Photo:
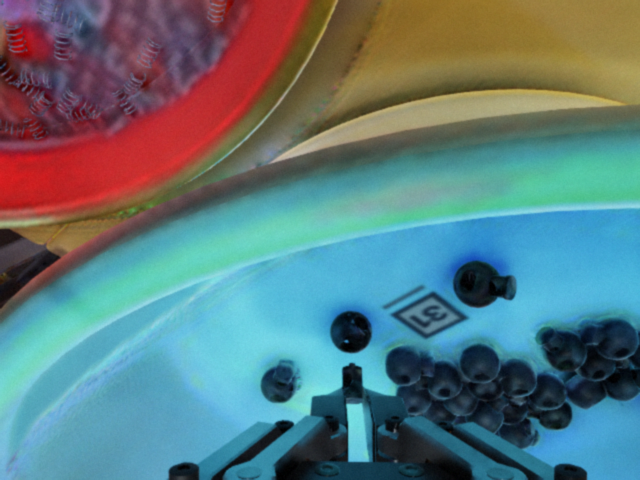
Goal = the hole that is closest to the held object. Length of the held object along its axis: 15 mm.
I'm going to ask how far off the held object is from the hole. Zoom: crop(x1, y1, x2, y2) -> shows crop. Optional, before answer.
crop(320, 320, 420, 420)
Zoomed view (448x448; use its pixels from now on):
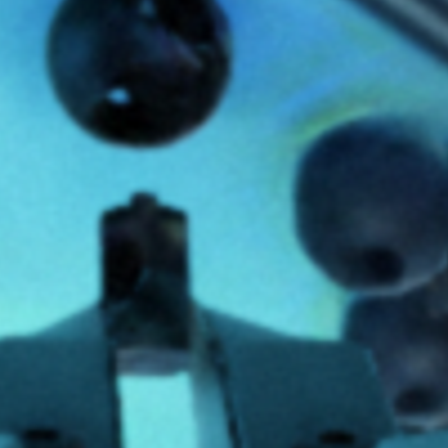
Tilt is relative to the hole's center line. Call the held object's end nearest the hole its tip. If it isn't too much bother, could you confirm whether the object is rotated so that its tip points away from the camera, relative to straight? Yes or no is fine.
No
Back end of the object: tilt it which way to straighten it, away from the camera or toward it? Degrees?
Toward the camera, 12°
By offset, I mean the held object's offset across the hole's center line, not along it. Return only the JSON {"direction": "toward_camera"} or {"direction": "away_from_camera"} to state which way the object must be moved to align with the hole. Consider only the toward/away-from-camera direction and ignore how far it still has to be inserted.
{"direction": "toward_camera"}
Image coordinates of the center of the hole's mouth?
[140, 115]
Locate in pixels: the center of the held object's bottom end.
[142, 196]
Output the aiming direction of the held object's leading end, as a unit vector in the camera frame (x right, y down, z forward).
[0.00, -0.84, 0.54]
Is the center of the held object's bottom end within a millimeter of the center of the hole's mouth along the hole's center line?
no
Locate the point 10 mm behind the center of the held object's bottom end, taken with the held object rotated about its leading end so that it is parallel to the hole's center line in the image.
[144, 293]
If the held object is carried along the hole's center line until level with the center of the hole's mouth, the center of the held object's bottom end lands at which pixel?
[141, 125]
